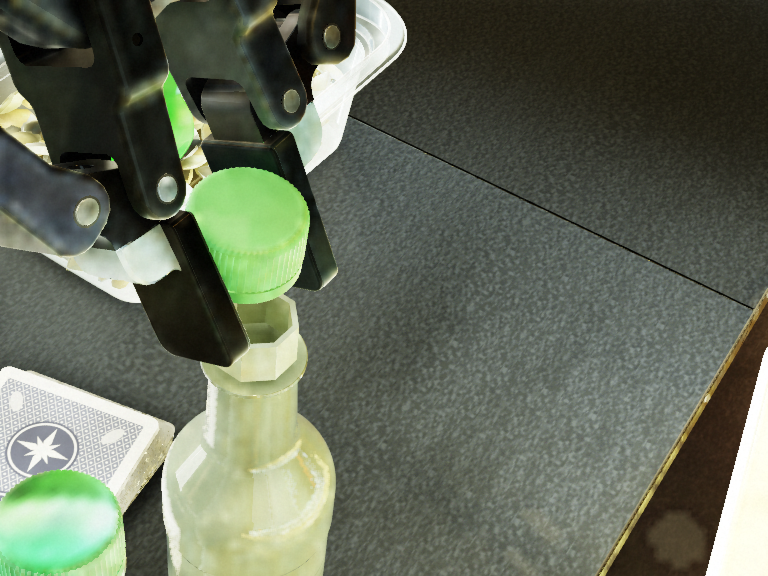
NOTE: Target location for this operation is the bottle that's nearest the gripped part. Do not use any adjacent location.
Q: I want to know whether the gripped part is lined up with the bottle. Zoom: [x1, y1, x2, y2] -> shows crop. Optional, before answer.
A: [70, 150, 410, 490]
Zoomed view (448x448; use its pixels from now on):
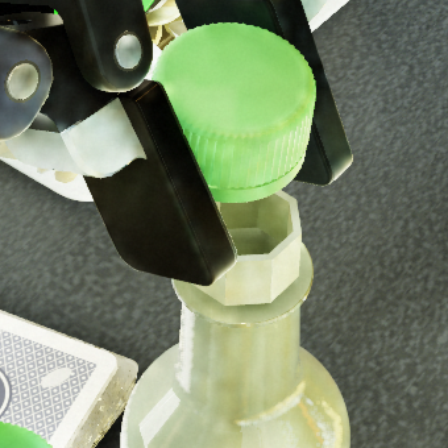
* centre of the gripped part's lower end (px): (226, 141)
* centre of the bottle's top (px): (244, 218)
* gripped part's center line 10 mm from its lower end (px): (232, 101)
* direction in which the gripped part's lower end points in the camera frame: [-0.17, 0.63, 0.75]
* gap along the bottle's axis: 27 mm
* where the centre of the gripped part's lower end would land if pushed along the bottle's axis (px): (224, 249)
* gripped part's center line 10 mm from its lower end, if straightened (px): (227, 98)
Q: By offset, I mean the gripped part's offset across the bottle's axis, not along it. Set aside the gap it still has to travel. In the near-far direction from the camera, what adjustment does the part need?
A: Move it farther from the camera.
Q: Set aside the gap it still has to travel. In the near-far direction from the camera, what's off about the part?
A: It's too near the camera.
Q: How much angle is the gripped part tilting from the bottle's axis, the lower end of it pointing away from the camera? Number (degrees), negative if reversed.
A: 3
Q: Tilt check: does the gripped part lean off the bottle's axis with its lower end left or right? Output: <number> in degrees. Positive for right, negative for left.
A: -4
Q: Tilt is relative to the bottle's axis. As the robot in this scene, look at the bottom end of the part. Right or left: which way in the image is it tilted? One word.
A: left
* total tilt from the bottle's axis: 5°
